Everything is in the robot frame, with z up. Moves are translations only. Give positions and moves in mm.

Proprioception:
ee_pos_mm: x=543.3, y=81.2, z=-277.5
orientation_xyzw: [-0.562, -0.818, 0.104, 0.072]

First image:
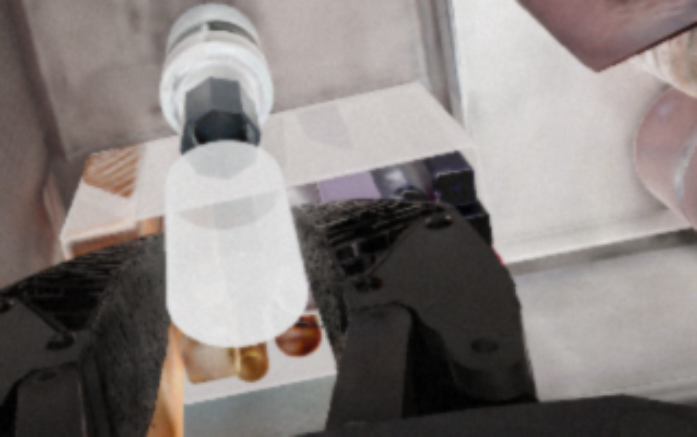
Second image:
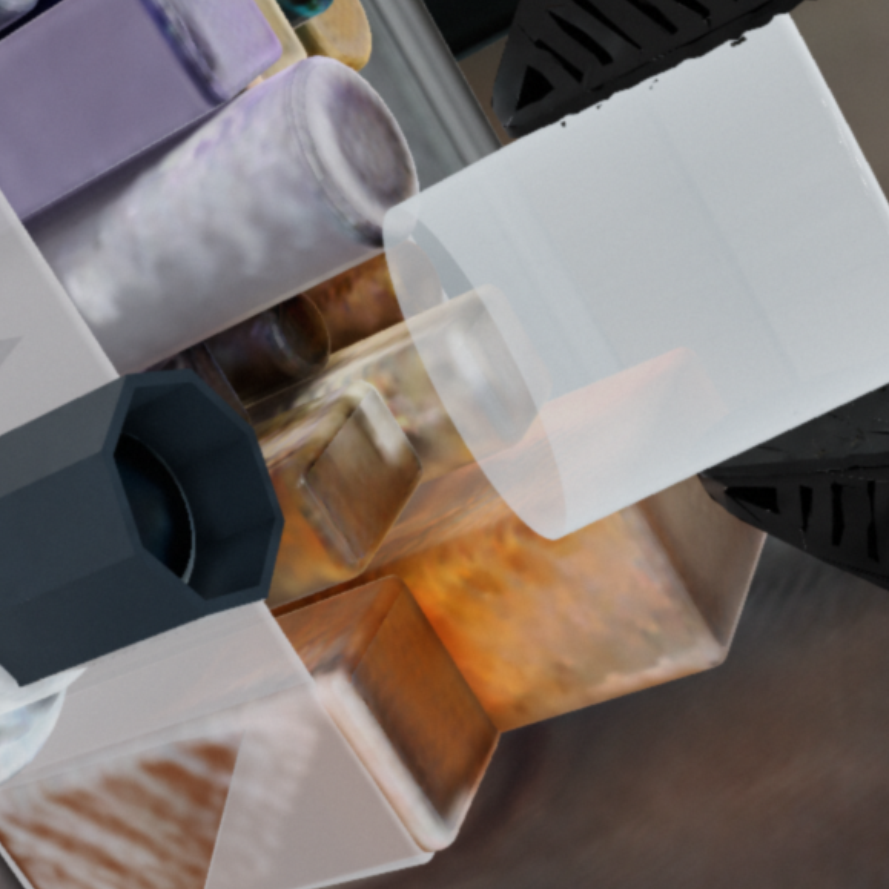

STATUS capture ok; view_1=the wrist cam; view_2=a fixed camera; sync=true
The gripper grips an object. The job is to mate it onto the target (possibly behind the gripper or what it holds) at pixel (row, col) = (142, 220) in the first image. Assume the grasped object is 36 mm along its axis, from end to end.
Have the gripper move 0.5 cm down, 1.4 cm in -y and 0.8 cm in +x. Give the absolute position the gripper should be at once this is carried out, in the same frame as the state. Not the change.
x=551.3, y=67.2, z=-282.5
